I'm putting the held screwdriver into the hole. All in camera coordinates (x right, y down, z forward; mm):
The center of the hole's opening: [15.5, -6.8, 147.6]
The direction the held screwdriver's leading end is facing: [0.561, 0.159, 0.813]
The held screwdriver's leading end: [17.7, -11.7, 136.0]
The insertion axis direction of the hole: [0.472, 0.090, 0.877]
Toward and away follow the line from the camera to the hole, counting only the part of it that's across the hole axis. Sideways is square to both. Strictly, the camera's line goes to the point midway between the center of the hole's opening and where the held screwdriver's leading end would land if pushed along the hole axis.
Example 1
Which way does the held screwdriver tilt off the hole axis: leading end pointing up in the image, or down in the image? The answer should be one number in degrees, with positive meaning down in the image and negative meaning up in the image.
1
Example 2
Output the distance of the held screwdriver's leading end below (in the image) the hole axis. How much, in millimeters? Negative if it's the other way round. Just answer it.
-7
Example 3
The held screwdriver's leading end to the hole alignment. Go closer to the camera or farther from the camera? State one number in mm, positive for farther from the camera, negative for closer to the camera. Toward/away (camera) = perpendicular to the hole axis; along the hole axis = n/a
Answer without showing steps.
5
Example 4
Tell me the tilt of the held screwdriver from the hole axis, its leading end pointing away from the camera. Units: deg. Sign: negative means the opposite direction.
-7
